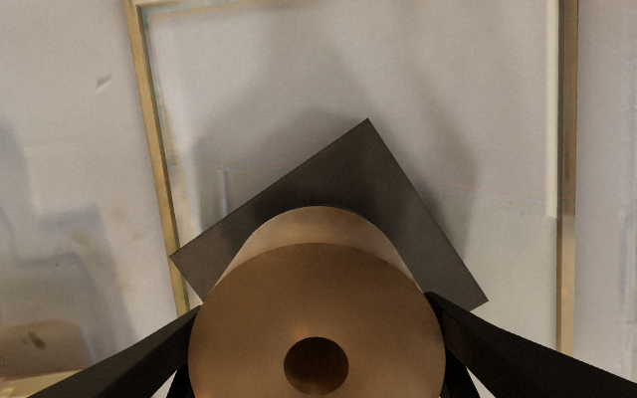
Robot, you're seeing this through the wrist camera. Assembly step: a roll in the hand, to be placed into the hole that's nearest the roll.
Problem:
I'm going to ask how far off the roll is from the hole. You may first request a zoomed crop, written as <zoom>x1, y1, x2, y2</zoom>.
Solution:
<zoom>240, 120, 510, 390</zoom>
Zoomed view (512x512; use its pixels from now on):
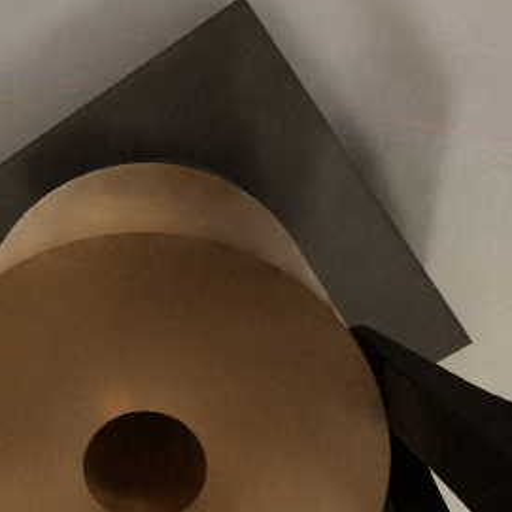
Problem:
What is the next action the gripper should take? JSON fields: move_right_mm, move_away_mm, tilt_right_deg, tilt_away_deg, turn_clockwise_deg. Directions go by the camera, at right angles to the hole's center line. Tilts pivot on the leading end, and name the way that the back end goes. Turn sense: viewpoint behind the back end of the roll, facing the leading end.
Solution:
{"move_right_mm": 0.0, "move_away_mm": 3.8, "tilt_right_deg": -4, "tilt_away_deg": 1, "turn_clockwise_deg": 0}
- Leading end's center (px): (148,325)
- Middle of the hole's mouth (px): (153,300)
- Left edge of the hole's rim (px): (12,269)
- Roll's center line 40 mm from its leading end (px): (145,436)
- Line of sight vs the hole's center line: 22°
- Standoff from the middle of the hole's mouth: 22.6 mm
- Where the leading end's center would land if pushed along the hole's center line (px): (156,285)
